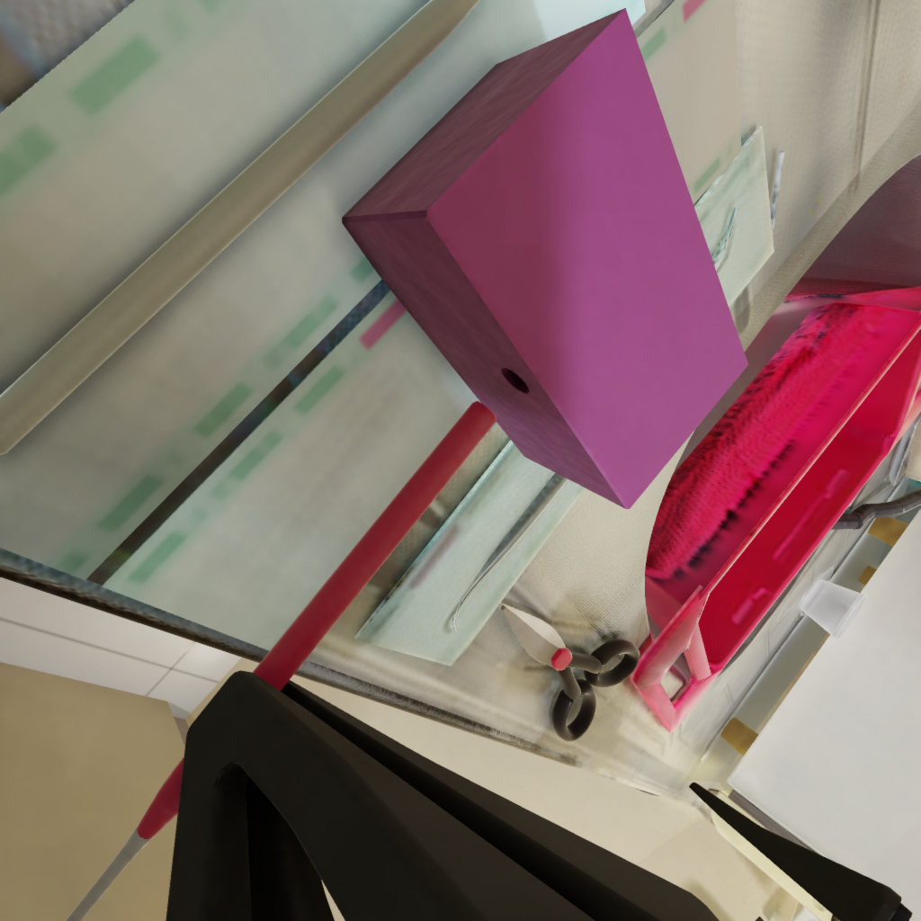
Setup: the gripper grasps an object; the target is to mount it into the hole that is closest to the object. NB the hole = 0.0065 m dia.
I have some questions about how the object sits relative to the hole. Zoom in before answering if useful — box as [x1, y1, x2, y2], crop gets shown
[410, 330, 600, 520]
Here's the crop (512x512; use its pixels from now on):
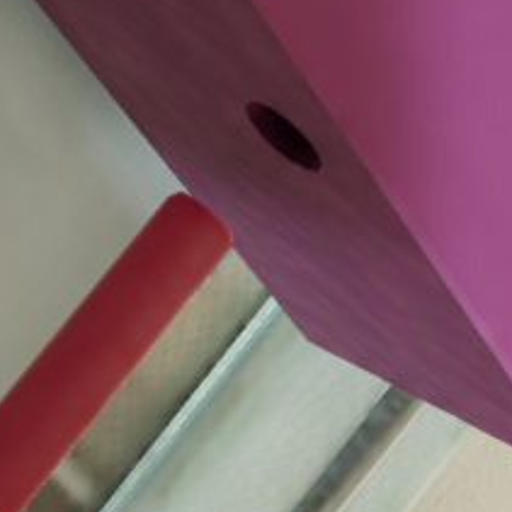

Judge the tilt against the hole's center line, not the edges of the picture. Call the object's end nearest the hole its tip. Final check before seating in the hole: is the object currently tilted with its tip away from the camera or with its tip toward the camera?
It is tilted with its tip 7° toward the camera.

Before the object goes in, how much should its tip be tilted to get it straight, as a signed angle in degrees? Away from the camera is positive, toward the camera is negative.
+7°

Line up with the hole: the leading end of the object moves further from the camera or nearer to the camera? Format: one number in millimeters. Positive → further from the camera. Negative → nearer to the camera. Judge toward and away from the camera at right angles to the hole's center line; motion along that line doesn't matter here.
-3.1

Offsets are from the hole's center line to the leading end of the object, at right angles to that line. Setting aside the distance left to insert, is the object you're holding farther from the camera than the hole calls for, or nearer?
Farther

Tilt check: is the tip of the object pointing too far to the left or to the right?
left

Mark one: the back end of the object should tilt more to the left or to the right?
left
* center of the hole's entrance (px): (283, 136)
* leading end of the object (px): (207, 213)
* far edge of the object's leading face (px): (204, 216)
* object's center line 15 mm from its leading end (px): (65, 390)
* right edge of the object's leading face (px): (239, 239)
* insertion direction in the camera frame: [0.66, -0.74, 0.13]
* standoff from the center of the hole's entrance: 6.4 mm
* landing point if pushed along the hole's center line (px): (269, 143)
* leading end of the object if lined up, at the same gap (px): (219, 208)
